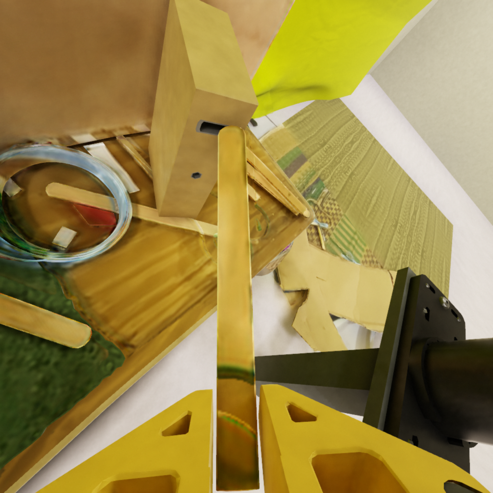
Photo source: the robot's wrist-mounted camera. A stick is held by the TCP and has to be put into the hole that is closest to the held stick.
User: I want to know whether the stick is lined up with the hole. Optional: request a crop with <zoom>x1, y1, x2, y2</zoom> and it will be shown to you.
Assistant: <zoom>110, 30, 300, 220</zoom>
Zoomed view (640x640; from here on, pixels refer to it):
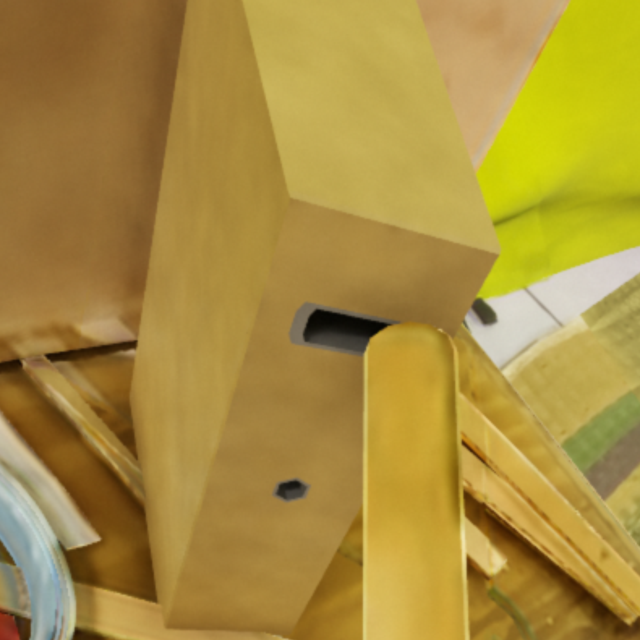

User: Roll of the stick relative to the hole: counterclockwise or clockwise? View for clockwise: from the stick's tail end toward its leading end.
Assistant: counterclockwise

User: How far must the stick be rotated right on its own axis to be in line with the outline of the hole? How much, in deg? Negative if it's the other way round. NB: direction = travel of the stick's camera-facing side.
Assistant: 26

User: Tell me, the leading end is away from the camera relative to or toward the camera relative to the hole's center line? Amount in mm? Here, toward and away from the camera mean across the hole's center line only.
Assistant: toward, 7.7 mm

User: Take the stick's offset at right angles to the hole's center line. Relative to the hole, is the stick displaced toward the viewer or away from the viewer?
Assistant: Toward the viewer
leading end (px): (410, 325)
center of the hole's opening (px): (357, 334)
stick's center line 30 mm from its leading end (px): (415, 578)
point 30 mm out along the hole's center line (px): (413, 551)
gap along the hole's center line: 8.4 mm
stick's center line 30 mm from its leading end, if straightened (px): (480, 569)
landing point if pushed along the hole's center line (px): (393, 266)
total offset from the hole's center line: 9.7 mm
